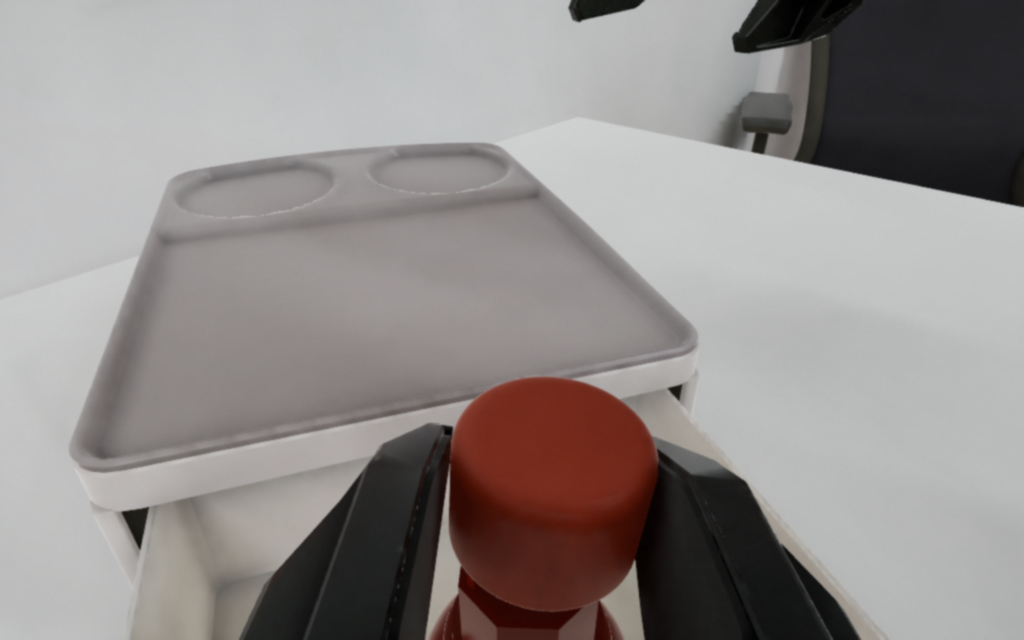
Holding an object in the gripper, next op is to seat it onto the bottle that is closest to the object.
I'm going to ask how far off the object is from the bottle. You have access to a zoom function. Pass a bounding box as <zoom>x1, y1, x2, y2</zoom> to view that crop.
<zoom>330, 300, 670, 640</zoom>
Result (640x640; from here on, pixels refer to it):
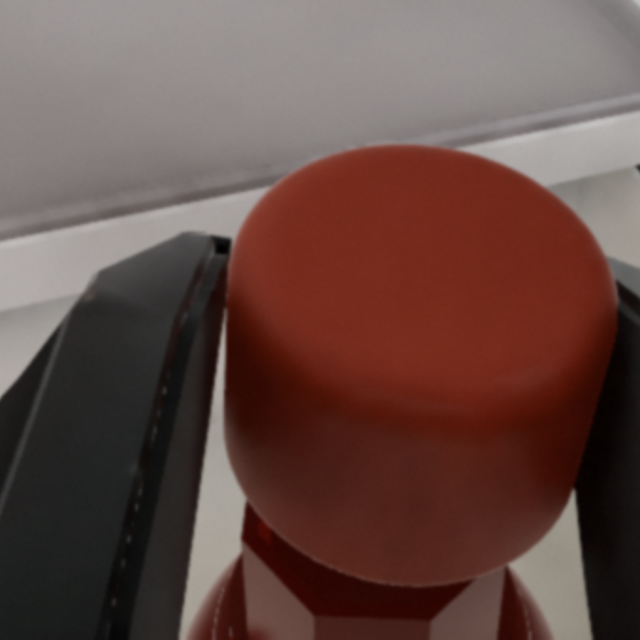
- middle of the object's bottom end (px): (400, 424)
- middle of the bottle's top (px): (376, 494)
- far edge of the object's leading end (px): (403, 297)
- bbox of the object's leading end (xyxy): [224, 296, 575, 589]
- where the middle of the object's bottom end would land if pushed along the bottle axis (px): (397, 497)
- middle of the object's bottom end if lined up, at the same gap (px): (377, 421)
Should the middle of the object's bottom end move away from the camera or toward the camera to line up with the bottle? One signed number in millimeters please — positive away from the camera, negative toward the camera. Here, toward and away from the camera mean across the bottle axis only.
0.2
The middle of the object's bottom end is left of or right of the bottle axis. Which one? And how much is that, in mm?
right, 2.0 mm
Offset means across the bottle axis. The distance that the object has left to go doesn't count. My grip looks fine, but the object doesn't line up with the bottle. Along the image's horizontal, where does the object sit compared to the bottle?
To the right of it.
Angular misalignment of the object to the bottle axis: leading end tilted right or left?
left
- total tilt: 4.2°
